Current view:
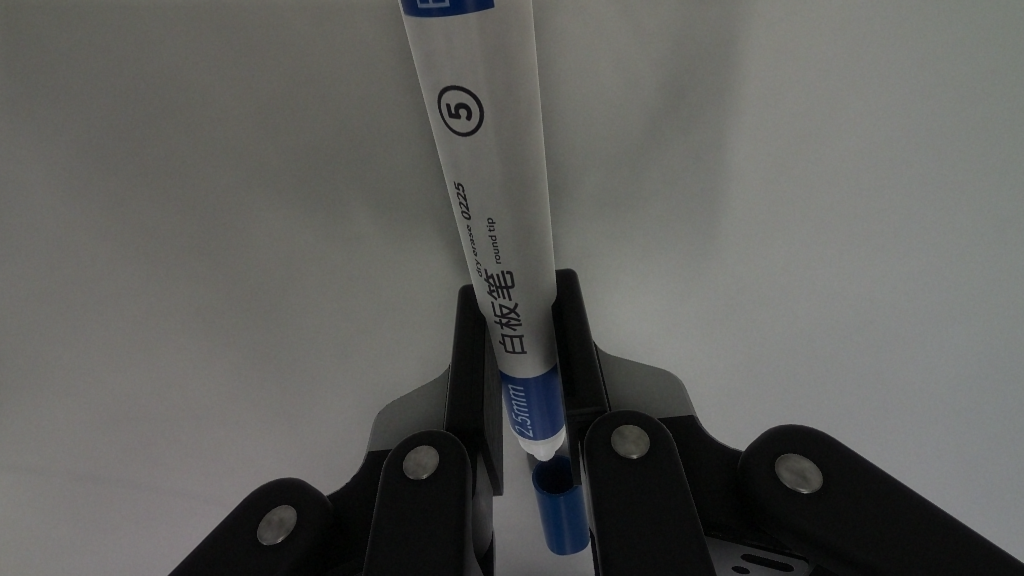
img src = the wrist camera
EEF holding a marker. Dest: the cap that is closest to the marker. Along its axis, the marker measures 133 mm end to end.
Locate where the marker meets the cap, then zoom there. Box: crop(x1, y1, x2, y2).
crop(470, 350, 650, 530)
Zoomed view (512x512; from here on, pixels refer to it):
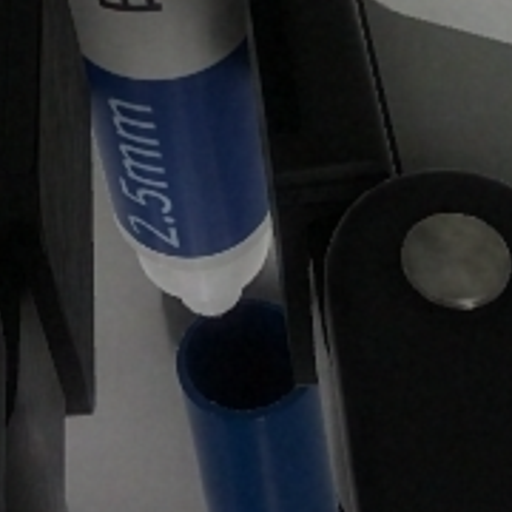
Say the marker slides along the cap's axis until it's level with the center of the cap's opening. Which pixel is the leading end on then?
(229, 386)
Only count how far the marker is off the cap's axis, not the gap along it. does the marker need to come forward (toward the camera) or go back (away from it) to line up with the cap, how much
back, 3.6 mm
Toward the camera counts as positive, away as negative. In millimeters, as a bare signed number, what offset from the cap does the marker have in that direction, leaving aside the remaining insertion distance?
3.6
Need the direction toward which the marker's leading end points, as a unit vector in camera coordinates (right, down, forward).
[0.13, 0.71, 0.69]
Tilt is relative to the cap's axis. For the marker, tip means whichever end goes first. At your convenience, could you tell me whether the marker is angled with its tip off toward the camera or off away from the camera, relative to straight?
Away
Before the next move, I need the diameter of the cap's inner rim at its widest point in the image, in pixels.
121
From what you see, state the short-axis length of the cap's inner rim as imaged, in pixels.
103
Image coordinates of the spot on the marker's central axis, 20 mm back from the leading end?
(198, 216)
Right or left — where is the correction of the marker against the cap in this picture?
Right
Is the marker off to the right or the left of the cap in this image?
The left
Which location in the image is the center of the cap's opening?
(245, 355)
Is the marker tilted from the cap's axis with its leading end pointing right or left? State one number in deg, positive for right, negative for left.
-1
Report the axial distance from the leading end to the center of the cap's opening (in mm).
12.9
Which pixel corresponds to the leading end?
(214, 309)
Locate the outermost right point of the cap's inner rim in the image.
(305, 344)
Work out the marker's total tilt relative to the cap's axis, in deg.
14
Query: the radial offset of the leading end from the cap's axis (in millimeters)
4.4
